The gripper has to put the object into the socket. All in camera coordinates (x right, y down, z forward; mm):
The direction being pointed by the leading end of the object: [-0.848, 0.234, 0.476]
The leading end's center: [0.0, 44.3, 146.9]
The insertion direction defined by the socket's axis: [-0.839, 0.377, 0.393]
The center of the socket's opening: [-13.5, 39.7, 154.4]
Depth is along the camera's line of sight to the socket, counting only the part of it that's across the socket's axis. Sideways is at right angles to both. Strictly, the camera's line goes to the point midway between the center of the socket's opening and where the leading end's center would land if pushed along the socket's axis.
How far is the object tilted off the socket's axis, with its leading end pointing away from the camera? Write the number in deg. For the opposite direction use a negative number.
3
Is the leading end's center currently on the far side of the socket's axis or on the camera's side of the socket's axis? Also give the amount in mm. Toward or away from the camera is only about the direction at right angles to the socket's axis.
0 mm
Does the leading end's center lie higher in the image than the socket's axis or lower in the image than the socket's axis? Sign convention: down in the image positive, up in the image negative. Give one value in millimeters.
10
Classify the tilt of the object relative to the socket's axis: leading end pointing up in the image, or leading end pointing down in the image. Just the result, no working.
Up
